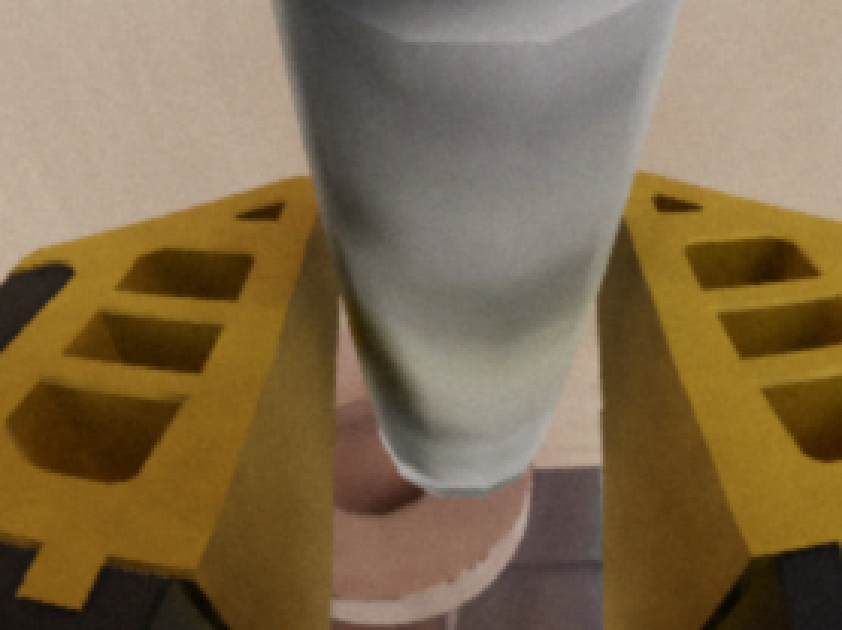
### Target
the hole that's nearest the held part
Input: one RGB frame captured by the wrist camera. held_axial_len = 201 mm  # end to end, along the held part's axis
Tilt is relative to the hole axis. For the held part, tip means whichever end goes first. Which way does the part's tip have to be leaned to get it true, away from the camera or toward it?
Toward
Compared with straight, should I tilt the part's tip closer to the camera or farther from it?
Closer to the camera.
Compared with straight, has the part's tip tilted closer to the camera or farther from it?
Farther from the camera.
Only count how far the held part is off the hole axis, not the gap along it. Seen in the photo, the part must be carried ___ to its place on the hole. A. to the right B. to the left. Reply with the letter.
B
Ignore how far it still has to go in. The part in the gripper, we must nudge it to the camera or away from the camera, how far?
Away from the camera, 11.0 mm.
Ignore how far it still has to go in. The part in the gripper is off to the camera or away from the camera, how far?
To the camera, 11.0 mm.
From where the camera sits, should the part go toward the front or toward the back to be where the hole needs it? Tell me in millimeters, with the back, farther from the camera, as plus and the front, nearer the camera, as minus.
+11.0 mm
